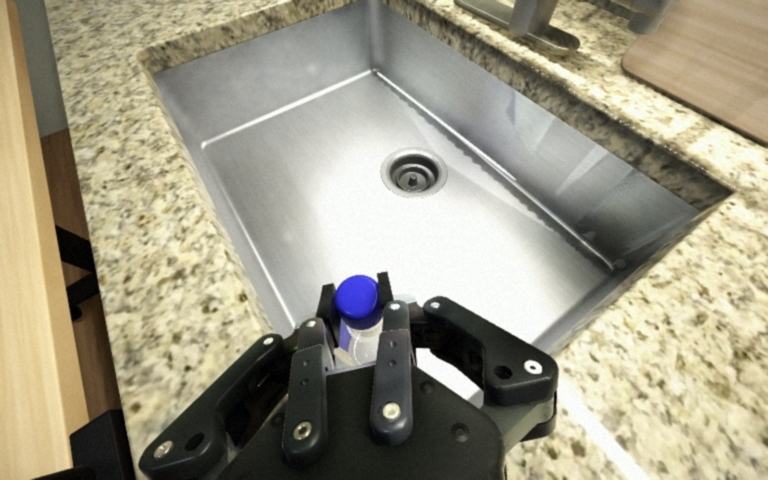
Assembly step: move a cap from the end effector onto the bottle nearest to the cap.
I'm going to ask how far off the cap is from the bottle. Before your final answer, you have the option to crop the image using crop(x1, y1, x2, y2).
crop(300, 260, 400, 360)
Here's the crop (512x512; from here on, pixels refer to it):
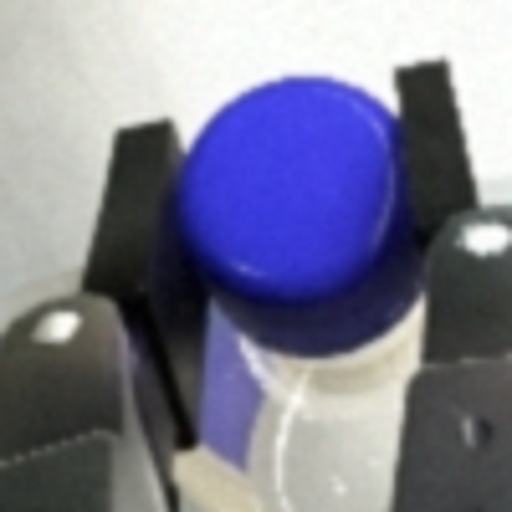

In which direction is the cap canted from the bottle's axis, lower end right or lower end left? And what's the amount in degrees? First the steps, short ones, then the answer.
Lower end at (321, 241)
10 mm back along its center line: (307, 209)
If it were straight, that would be at (313, 219)
The difference has a component of 6.1 px left
At about 8.29 px/mm, that's 6.1 / 8.29 = 0.7 mm
Its back end leans asin(0.7 / 10) = 4° that way, so its lower end points right
Answer: Right, 4°

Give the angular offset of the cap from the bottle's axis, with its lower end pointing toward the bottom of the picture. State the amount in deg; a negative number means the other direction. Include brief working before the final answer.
Lower end at (321, 241)
10 mm back along its center line: (307, 209)
If it were straight, that would be at (313, 219)
The difference has a component of 10.4 px toward the top of the picture
At about 8.22 px/mm, that's 10.4 / 8.22 = 1.3 mm
Its back end leans asin(1.3 / 10) = 7° that way, so its lower end points toward the bottom of the picture
Answer: +7

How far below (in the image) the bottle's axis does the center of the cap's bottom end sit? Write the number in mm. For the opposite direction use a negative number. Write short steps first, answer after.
Lower end at (321, 241), bottle at (335, 269)
Gap along the axis ≈ 7.7 mm
Pushed straight on, it lands at (327, 256)
Its miss has a component of 13.4 px toward the top of the picture
Scale that way ≈ 7.68 px/mm
Offset = 13.4 / 7.68 = 1.7 mm
Answer: -1.7

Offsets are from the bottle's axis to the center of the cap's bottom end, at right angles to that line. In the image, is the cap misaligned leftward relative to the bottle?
Yes

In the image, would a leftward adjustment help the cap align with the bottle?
No
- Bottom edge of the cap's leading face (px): (314, 360)
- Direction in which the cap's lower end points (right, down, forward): [0.10, 0.58, 0.81]
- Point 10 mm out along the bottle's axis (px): (328, 250)
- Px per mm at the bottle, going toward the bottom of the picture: 7.7
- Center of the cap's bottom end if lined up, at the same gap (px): (330, 255)
